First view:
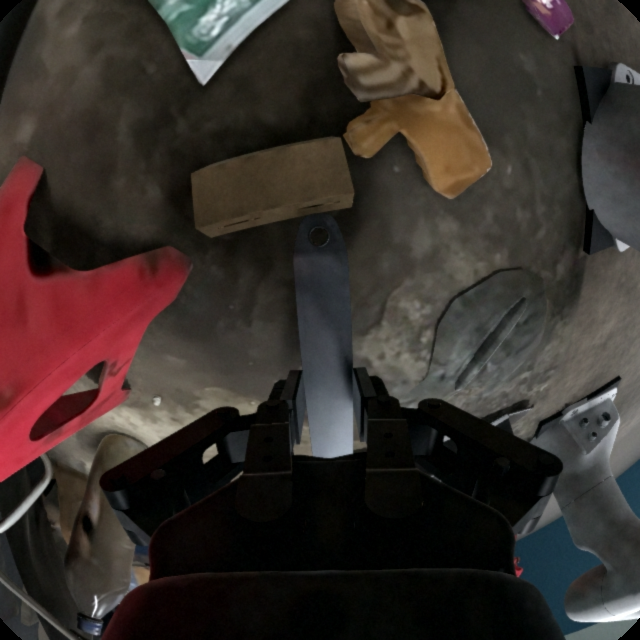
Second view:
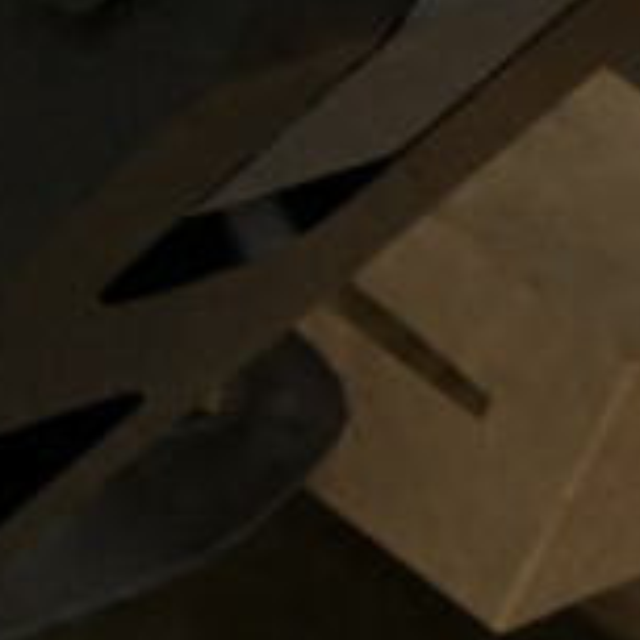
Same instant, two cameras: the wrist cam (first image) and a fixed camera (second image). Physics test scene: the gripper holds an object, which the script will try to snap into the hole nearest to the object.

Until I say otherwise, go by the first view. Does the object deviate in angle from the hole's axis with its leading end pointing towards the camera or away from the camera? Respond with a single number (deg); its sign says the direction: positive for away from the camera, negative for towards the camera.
-10.0
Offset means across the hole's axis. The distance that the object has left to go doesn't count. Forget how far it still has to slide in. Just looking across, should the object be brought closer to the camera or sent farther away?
closer
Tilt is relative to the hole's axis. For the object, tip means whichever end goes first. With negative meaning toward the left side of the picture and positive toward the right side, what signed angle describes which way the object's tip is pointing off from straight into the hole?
+7.2°
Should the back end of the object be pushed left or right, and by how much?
Right, 7.2°
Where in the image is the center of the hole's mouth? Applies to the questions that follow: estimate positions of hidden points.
(316, 205)
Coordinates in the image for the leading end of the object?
(317, 213)
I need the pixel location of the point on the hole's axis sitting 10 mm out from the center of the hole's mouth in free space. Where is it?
(319, 225)
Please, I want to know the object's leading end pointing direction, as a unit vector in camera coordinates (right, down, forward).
[-0.07, -0.98, -0.20]
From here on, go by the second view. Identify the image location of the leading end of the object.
(292, 332)
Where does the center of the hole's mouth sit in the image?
(337, 293)
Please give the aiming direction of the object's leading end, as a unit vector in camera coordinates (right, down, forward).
[0.64, -0.21, 0.74]
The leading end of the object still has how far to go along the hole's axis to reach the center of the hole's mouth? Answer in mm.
3 mm
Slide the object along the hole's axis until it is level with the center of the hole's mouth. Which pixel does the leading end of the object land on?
(323, 322)
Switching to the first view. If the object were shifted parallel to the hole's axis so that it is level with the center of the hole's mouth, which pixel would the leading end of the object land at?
(316, 207)
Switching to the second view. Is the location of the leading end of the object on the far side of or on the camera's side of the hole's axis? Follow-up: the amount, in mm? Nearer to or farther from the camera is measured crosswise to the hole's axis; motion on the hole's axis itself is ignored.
far side, 1 mm
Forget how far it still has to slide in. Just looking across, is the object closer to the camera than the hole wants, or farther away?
farther away
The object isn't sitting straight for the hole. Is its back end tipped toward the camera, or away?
Away
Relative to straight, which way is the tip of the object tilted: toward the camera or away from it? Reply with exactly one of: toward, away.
toward
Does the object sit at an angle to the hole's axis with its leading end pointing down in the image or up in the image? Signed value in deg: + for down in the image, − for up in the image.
-1.3
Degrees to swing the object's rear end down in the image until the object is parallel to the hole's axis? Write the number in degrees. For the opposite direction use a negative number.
-1.3
